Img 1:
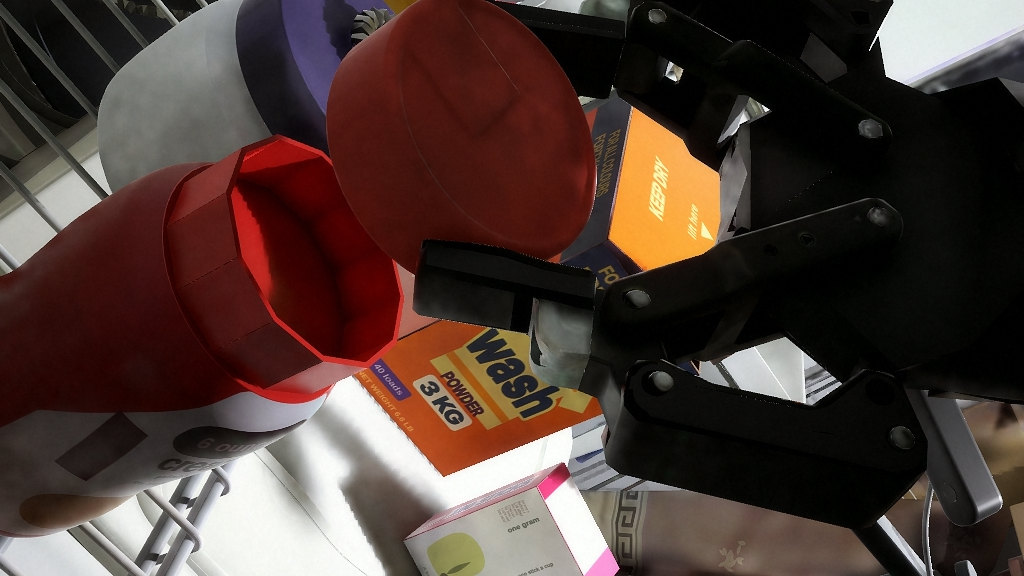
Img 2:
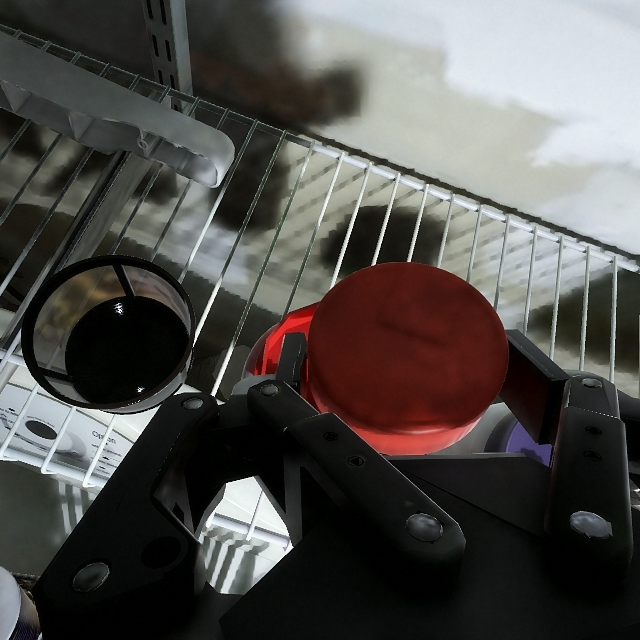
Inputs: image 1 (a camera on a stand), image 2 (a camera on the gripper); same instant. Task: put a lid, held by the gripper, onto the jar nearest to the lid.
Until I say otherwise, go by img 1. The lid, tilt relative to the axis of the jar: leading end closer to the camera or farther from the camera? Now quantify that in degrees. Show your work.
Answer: If it were straight, the lid would be seen about 64° from end-on
It's seen about 48° from end-on
Its back end leans 64 - 48 = 16° closer to the camera, so its leading end points farther from the camera
Final answer: Farther, 16°
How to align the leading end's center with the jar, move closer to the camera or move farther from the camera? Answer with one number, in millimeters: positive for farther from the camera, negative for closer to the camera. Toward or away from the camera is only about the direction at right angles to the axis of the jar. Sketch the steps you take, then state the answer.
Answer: Img 1: leading end at (438, 161), jar at (323, 248)
Img 2: leading end at (398, 367), jar at (333, 366)
Let g be the gap along the axis, d the offset away from img 1's camera, and s the offset downward in img 1
s ≈ -5.2 mm
In img 1 it looks 32.7 mm out along the axis: 0.84 g + 0.55 d + 0.01 s = 32.7
In img 2 it looks 18.2 mm across the axis (right is positive): 1.0 d + 0.04 s = 18.2
Solving: g = 26.9 mm, d = 18.4 mm
Final answer: -18.4
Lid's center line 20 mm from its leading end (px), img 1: (495, 126)
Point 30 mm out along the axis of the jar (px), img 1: (426, 193)
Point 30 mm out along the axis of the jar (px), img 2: (350, 344)
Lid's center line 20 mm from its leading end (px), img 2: (405, 340)
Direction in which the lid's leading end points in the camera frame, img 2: [0.03, 0.52, 0.85]
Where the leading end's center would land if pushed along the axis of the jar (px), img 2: (376, 384)
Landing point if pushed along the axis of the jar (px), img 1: (350, 209)
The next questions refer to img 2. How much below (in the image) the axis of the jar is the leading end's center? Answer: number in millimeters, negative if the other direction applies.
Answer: 6.8
